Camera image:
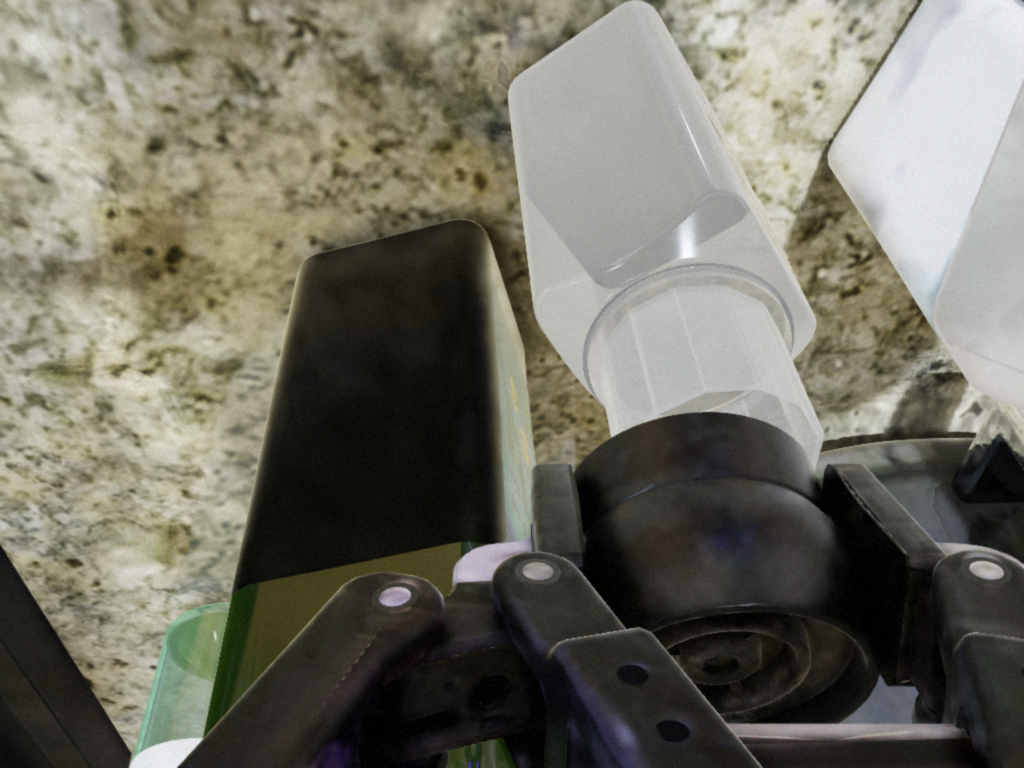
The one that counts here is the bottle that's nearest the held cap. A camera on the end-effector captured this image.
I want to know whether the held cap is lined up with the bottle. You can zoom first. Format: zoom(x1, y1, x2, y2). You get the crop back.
zoom(380, 190, 910, 720)
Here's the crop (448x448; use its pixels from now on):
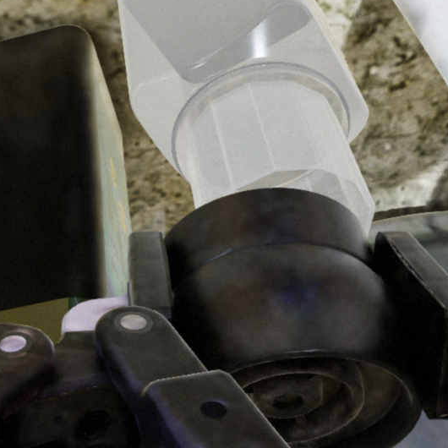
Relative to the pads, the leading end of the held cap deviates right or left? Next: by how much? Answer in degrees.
left, 1 degree
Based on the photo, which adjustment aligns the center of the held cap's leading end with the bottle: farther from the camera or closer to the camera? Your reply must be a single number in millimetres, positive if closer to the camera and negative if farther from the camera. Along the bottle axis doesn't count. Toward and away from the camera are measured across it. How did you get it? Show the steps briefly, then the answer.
Leading end at (260,261), bottle at (288,228)
Gap along the axis ≈ 12.9 mm
Pushed straight on, it lands at (249,220)
Its miss has a component of 17.5 px closer to the camera
Scale that way ≈ 2.84 px/mm
Offset = 17.5 / 2.84 = 6.2 mm
Answer: -6.2
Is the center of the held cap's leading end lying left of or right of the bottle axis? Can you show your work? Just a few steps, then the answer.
Leading end at (260,261), bottle at (288,228)
Gap along the axis ≈ 12.9 mm
Pushed straight on, it lands at (249,220)
Its miss has a component of 35.2 px left
Scale that way ≈ 4.28 px/mm
Offset = 35.2 / 4.28 = 8.2 mm
Answer: left
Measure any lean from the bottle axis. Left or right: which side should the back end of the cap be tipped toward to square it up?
Right
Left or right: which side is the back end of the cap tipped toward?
Left
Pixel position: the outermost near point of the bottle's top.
(272,168)
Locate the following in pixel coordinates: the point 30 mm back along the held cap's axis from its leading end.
(284,380)
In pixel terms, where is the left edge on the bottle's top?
(204,249)
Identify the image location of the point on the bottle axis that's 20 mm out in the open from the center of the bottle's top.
(308,294)
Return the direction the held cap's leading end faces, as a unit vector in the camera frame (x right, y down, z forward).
[-0.02, -0.68, 0.73]
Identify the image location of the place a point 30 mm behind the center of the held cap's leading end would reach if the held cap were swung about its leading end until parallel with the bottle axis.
(290,378)
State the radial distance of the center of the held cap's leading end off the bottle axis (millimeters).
10.3 mm
